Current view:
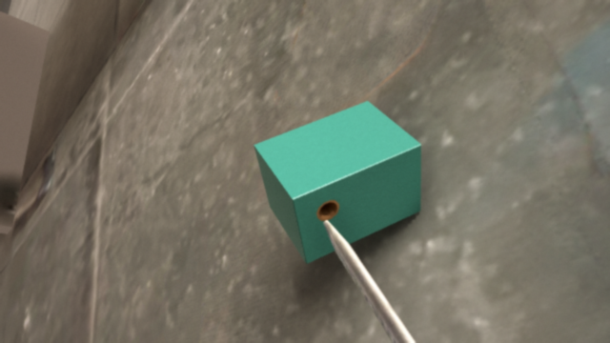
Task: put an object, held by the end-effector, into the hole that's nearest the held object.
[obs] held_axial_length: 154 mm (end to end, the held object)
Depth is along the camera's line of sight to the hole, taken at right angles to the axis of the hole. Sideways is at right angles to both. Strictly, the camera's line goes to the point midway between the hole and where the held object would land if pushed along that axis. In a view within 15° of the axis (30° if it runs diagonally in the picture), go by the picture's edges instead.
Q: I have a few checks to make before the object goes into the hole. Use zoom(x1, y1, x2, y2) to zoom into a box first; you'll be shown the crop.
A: zoom(280, 170, 380, 270)
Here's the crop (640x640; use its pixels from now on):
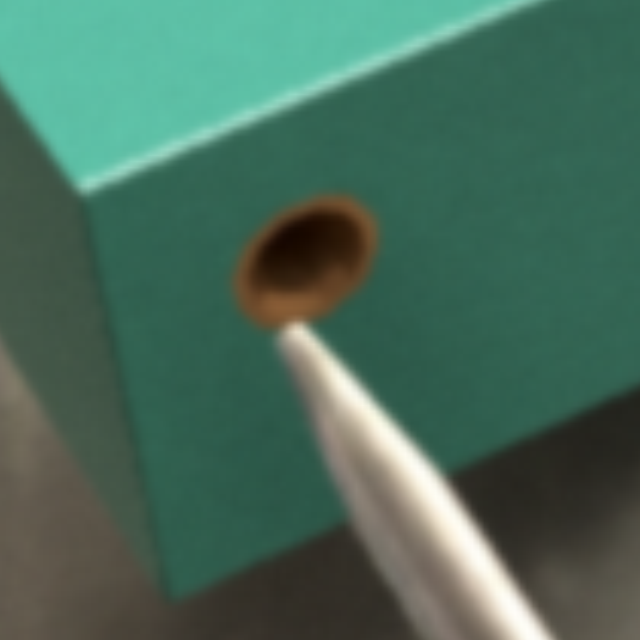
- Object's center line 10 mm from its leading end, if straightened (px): (379, 454)
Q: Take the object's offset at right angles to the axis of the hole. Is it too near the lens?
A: Yes
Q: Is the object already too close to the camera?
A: Yes
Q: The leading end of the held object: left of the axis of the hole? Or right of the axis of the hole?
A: Left
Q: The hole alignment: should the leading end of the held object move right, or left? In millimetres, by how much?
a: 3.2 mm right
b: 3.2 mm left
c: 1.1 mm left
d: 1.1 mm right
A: a
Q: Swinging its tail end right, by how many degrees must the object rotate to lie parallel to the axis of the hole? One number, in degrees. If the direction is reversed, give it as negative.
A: 3
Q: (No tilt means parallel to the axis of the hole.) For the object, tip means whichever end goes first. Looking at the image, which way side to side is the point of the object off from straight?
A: Right
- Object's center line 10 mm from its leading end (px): (367, 454)
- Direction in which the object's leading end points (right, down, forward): [-0.36, -0.52, 0.78]
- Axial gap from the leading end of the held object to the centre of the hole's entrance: 7.0 mm
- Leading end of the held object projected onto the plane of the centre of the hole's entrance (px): (235, 263)
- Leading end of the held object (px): (292, 339)
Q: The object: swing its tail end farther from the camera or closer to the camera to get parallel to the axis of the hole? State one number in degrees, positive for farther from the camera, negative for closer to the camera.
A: 3
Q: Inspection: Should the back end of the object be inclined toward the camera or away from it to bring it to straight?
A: The back end should be inclined 3° away from the camera.
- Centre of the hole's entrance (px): (306, 263)
